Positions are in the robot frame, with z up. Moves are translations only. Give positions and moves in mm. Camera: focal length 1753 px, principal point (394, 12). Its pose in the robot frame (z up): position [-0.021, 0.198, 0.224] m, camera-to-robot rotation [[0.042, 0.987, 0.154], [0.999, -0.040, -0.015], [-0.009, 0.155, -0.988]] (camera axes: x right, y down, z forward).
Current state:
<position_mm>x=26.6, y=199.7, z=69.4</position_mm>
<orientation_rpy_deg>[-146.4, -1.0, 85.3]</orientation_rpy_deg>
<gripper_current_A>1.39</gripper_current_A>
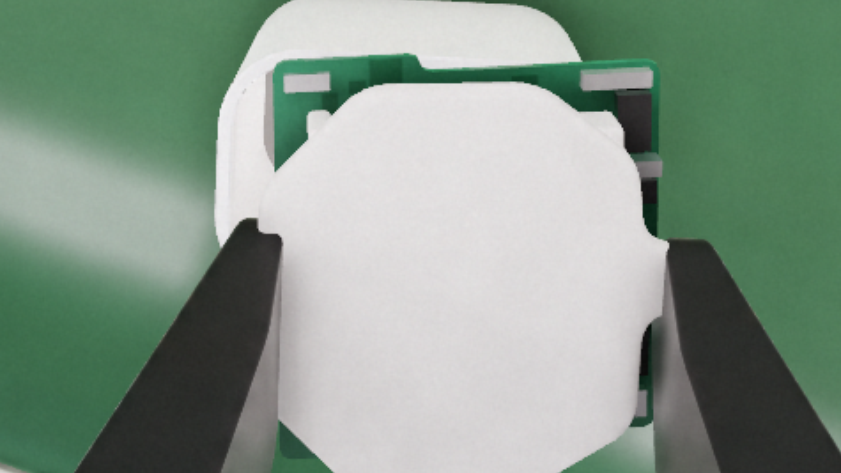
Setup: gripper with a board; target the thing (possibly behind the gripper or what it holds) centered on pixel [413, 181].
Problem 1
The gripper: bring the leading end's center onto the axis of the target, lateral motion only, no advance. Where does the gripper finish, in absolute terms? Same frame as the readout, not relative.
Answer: x=25.2, y=194.9, z=69.4
